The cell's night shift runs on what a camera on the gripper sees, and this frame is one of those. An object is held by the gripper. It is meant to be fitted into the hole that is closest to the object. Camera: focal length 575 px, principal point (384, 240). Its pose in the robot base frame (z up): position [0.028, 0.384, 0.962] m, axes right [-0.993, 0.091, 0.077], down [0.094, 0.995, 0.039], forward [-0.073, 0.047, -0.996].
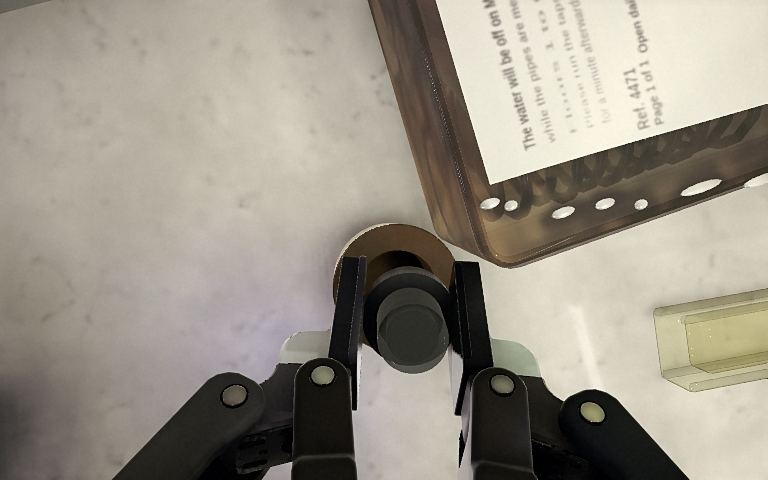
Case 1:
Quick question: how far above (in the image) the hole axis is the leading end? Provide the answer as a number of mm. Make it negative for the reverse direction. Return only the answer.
-2.9

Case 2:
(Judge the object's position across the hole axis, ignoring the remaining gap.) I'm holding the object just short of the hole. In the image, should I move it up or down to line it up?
up

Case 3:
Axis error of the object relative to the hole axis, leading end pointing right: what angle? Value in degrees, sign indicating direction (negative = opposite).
5

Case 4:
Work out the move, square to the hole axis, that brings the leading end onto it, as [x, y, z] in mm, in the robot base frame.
[0.4, -3.0, 0.0]

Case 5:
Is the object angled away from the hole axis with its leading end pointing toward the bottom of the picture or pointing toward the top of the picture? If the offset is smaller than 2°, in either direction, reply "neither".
neither

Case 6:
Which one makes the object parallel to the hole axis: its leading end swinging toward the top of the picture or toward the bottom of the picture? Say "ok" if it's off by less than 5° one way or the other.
ok

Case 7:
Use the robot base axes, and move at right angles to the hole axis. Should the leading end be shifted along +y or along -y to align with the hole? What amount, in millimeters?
3.0 mm -y

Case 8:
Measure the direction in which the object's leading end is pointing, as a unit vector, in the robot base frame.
[-0.09, -0.02, -1.00]

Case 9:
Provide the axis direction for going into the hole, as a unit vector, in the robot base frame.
[0.00, 0.00, -1.00]

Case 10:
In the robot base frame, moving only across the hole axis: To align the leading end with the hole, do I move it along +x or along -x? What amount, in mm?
0.4 mm +x
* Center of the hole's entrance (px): (397, 288)
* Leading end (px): (407, 308)
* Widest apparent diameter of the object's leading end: 87 px
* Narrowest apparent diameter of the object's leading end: 84 px
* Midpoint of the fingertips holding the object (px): (409, 282)
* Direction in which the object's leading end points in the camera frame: [0.01, -0.06, 1.00]

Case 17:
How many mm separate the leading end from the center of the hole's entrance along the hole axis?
Can't tell exactly when looking along the axis: about 17 to 38 mm. A look from the side would settle it.
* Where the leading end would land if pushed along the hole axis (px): (399, 297)
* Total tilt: 5°
